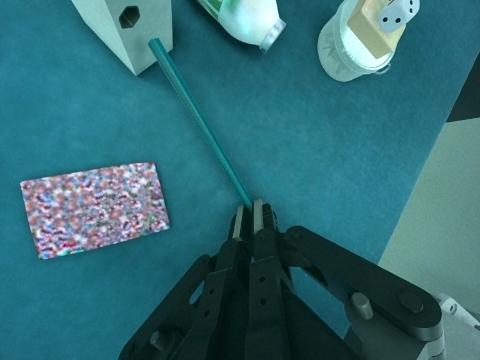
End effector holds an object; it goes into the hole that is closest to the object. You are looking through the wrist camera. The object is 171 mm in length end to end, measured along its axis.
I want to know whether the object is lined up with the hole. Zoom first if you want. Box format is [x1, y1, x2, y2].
[70, 0, 190, 120]
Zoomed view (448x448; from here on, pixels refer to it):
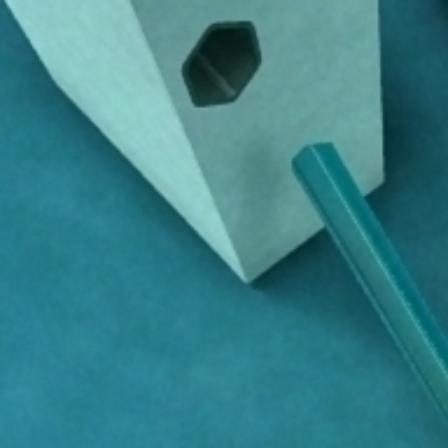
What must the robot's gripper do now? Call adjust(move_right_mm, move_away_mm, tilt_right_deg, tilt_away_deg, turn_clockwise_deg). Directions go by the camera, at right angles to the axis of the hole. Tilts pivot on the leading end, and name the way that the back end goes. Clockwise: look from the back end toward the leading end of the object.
adjust(-1.0, -7.7, 13, -6, 0)
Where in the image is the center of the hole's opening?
x=223, y=65
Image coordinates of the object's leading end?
x=310, y=153
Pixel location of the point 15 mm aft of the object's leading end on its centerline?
x=372, y=259
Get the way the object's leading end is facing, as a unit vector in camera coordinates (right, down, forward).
[-0.46, -0.80, -0.38]
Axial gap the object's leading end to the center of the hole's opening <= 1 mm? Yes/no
No
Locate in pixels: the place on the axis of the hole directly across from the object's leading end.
x=283, y=134
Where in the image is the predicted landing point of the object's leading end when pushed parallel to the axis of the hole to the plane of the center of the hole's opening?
x=255, y=90
